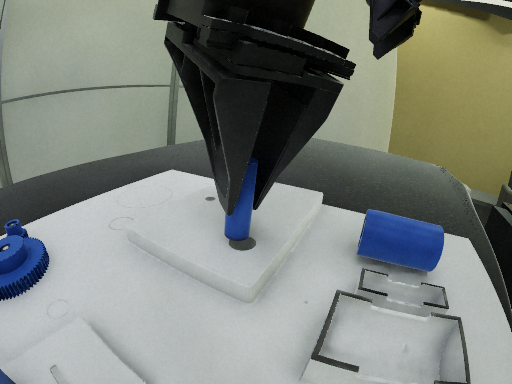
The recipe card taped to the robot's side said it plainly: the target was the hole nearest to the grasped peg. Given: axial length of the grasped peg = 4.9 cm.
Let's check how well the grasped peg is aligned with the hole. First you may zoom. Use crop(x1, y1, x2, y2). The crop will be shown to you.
crop(190, 170, 290, 270)
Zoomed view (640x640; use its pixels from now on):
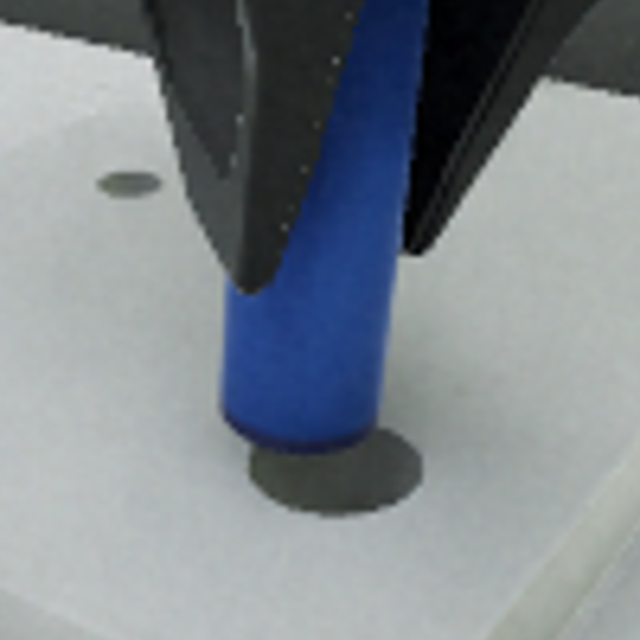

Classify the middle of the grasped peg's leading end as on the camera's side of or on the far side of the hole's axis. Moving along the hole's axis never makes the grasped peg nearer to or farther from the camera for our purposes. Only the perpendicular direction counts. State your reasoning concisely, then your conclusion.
Leading end at (299, 410), hole at (335, 464)
Gap along the axis ≈ 2.0 mm
Pushed straight in, it lands at (299, 427)
Its miss has a component of 36.3 px away from the camera
Scale that way ≈ 5.51 px/mm
Offset = 36.3 / 5.51 = 6.6 mm
Answer: far side

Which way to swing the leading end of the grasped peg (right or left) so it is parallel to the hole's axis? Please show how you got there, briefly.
Leading end at (299, 410)
20 mm back along its center line: (313, 234)
If it were straight, that would be at (301, 228)
The difference has a component of 11.7 px right
At about 10.73 px/mm, that's 11.7 / 10.73 = 1.1 mm
Its upper end leans asin(1.1 / 20) = 3° that way, so its leading end points left
Answer: right

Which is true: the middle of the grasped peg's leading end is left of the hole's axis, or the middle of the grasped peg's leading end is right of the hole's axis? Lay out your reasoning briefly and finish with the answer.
Leading end at (299, 410), hole at (335, 464)
Gap along the axis ≈ 2.0 mm
Pushed straight in, it lands at (299, 427)
Its miss has a component of 36.5 px left
Scale that way ≈ 10.2 px/mm
Offset = 36.5 / 10.2 = 3.6 mm
Answer: left

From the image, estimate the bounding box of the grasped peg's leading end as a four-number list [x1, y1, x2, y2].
[218, 365, 379, 459]

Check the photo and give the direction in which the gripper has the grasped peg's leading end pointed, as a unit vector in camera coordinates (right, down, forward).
[-0.10, 0.90, 0.42]

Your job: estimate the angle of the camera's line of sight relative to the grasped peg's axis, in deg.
55°

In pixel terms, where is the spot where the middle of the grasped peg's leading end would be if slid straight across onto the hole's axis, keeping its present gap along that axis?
(335, 447)

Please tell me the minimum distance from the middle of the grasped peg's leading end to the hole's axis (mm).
7.5 mm
